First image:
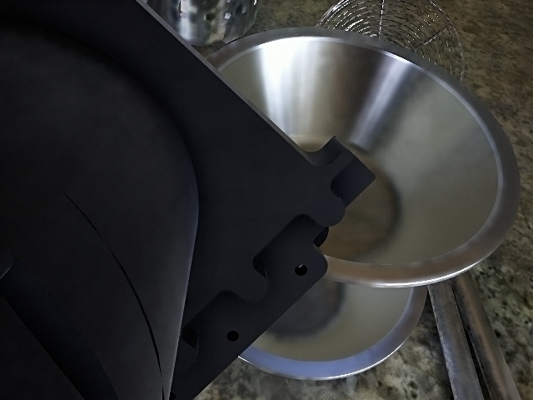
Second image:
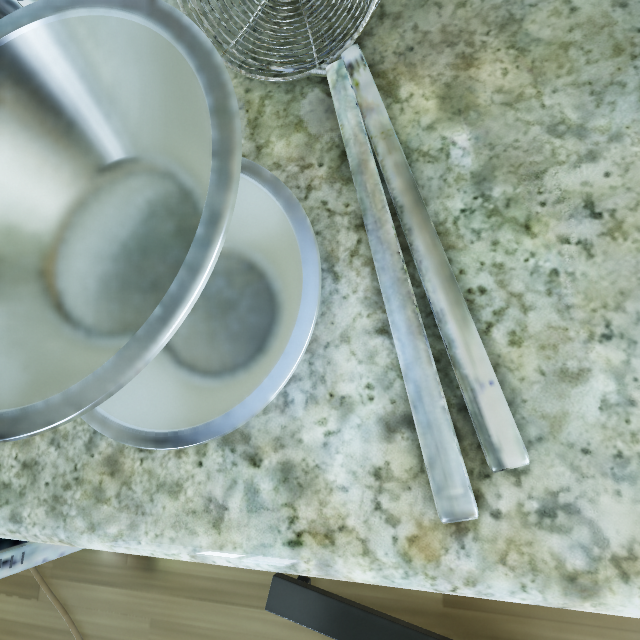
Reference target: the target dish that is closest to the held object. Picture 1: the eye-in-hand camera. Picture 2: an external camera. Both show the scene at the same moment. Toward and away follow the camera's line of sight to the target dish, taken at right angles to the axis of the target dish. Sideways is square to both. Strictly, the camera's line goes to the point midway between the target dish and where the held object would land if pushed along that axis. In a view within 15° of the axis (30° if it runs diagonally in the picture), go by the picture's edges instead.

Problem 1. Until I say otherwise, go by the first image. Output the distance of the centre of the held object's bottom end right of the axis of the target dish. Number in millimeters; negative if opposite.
0.5

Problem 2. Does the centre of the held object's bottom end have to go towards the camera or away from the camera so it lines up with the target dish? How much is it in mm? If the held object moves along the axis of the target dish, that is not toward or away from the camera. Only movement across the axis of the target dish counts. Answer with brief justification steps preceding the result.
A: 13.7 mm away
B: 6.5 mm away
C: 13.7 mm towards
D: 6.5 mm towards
The first image: leading end at (323, 199), target dish at (302, 242)
The second image: leading end at (129, 251), target dish at (170, 289)
Let g be the gap along the axis, d the offset away from the first image's camera, and s the offset to the right in the first image
s ≈ 0.5 mm
In the first image it looks 23.6 mm out along the axis: 0.57 g + 0.82 d = 23.6
In the second image it looks -6.4 mm across the axis (down is positive): -0.97 d - 0.25 s = -6.4
Solving: g = 32.1 mm, d = 6.5 mm
=> D

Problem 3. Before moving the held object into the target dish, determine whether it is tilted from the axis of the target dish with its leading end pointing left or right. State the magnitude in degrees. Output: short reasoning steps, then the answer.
Leading end at (323, 199)
30 mm back along its center line: (339, 158)
If it were straight, that would be at (341, 158)
The difference has a component of 1.9 px left
At about 2.3 px/mm, that's 1.9 / 2.3 = 0.8 mm
Its back end leans asin(0.8 / 30) = 2° that way, so its leading end points right
=> Right, 2 degrees
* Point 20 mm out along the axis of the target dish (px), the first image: (311, 222)
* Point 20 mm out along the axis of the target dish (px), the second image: (143, 276)
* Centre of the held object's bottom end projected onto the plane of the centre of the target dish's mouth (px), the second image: (174, 276)
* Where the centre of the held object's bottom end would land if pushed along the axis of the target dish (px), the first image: (307, 234)
